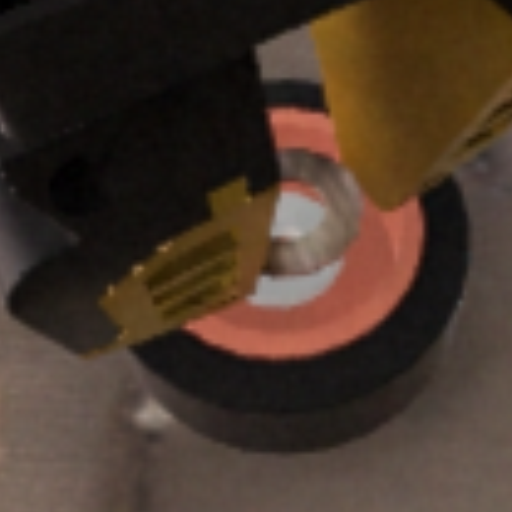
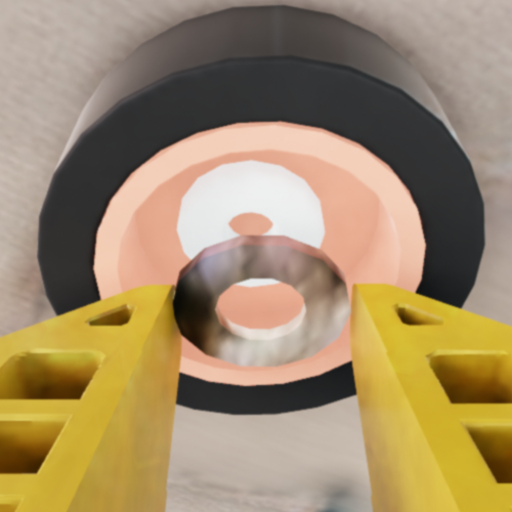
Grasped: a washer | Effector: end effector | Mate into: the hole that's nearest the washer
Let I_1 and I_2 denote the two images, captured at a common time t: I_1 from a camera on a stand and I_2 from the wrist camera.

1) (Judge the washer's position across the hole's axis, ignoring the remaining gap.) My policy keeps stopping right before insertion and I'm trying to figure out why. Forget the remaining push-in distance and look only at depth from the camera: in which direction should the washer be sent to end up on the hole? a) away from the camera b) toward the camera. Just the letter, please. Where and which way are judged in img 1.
a

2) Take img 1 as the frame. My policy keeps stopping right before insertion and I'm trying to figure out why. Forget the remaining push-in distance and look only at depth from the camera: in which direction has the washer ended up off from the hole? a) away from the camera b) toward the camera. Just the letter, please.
b

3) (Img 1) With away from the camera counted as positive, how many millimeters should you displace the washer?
1.4 mm

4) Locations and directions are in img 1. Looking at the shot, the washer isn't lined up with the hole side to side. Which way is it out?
Right

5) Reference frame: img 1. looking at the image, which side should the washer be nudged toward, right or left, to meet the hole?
left

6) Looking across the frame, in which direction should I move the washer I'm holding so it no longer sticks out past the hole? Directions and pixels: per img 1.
To the left.
